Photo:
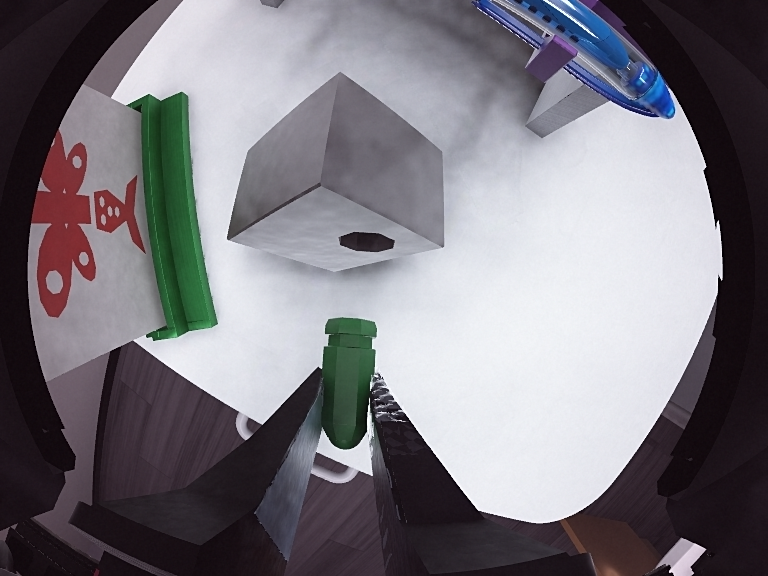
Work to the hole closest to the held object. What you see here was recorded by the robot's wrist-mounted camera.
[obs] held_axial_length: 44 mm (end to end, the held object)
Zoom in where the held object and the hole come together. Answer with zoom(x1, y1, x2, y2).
zoom(230, 170, 530, 470)
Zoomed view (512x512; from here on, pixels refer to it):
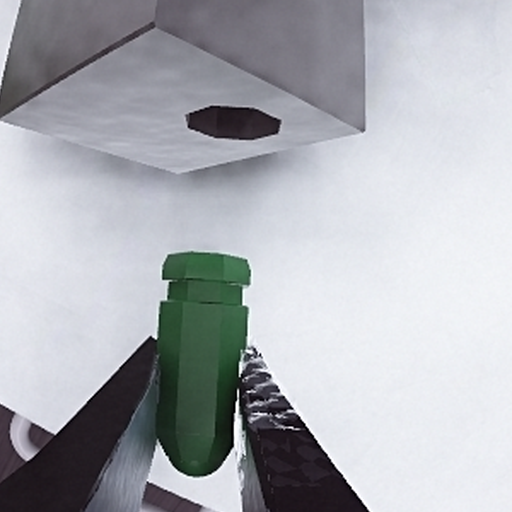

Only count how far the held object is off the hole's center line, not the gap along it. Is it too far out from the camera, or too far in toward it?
Too far out from the camera, 8.9 mm.

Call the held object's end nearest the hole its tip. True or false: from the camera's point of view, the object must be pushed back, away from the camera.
False

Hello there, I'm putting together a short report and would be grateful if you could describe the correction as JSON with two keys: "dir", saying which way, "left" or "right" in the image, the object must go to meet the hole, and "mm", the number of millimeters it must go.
{"dir": "right", "mm": 3.0}

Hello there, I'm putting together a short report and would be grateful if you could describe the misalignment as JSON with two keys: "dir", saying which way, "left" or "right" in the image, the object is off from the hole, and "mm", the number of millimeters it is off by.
{"dir": "left", "mm": 3.0}
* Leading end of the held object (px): (208, 257)
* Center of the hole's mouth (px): (233, 124)
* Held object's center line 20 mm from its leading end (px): (201, 358)
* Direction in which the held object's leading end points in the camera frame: [0.05, -0.97, 0.24]
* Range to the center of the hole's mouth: 10.9 cm
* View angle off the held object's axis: 82°
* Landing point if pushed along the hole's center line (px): (217, 138)
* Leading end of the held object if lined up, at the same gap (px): (224, 253)
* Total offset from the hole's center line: 9.4 mm
